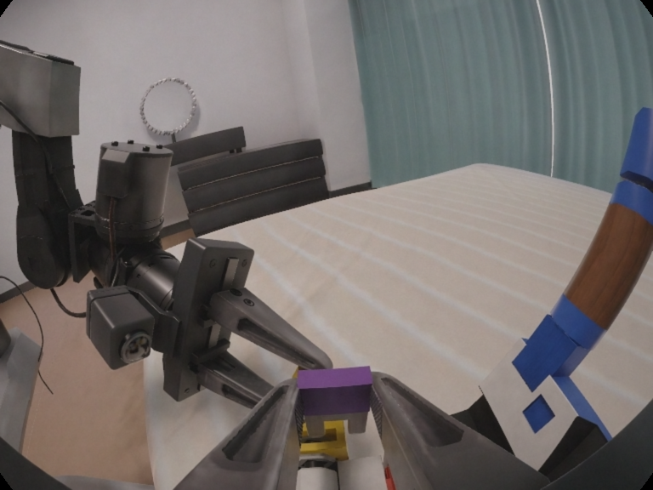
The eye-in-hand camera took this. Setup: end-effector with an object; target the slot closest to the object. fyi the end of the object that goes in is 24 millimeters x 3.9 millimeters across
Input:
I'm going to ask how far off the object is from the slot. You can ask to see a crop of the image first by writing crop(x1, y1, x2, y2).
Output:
crop(240, 270, 460, 490)
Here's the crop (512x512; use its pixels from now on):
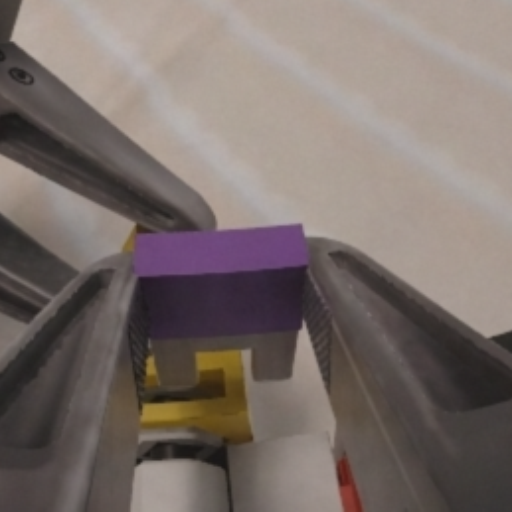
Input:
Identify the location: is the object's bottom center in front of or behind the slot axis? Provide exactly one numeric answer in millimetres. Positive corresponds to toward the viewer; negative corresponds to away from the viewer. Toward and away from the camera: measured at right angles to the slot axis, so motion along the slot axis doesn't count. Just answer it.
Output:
3.8
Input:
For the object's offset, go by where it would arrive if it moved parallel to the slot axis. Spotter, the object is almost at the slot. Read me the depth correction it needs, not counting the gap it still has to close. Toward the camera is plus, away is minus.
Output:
-3.8 mm
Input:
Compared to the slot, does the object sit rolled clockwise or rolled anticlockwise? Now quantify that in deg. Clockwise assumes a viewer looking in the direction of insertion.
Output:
1° clockwise
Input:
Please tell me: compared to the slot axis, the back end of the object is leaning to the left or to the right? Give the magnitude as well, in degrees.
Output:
5° right
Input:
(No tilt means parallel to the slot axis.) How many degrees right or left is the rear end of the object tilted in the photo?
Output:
5° right.
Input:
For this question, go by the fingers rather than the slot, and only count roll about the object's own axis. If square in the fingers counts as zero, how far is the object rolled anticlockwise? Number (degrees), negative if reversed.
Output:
0
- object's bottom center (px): (225, 382)
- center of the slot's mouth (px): (160, 388)
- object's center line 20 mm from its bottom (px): (223, 330)
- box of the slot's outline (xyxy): [96, 368, 226, 405]
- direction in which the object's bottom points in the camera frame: [0.04, 0.91, 0.41]
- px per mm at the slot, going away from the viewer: 4.4
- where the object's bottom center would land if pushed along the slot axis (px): (226, 387)
